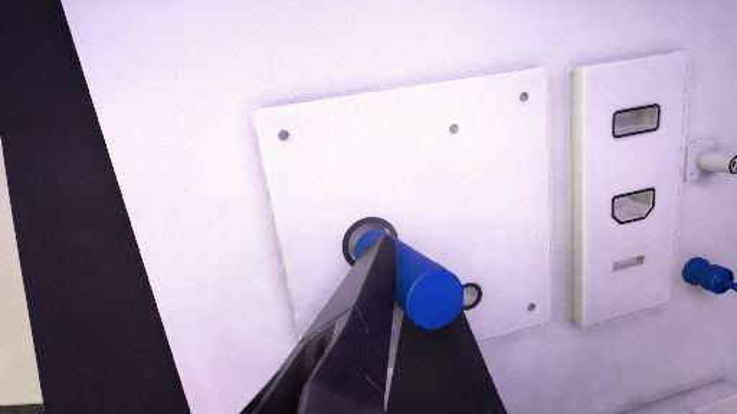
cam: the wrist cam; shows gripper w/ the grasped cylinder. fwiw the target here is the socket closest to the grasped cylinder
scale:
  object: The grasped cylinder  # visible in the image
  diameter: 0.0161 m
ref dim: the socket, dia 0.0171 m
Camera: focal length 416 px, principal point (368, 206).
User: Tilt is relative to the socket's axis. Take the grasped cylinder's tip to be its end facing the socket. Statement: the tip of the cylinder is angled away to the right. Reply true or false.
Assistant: false
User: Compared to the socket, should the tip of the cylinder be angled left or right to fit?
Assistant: Right.
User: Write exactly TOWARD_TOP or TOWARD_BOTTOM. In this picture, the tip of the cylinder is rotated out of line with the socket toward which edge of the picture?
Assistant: TOWARD_BOTTOM
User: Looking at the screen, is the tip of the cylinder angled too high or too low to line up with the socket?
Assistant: Too low
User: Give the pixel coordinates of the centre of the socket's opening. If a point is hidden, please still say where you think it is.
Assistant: (370, 244)
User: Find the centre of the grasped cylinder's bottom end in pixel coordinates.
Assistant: (375, 250)
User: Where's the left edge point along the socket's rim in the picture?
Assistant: (348, 246)
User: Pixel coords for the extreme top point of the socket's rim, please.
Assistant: (370, 222)
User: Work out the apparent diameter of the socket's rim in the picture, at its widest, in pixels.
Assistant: 45 px
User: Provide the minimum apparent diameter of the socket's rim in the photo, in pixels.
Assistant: 41 px
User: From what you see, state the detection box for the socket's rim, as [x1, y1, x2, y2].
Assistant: [348, 222, 392, 266]
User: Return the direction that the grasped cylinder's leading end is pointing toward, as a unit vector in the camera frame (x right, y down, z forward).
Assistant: [-0.30, -0.16, 0.94]
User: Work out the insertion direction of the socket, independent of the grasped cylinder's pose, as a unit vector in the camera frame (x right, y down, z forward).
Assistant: [-0.23, -0.24, 0.94]
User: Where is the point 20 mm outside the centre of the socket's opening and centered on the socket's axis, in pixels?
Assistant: (384, 264)
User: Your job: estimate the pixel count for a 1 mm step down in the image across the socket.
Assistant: 2.5
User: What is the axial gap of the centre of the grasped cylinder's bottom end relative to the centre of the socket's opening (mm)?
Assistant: 6.0 mm
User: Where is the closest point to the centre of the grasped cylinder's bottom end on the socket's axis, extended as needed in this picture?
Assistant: (374, 250)
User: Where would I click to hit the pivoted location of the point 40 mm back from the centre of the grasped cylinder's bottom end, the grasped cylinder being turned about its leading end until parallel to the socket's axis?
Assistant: (411, 300)
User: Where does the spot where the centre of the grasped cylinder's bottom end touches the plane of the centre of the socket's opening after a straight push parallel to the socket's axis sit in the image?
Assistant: (371, 245)
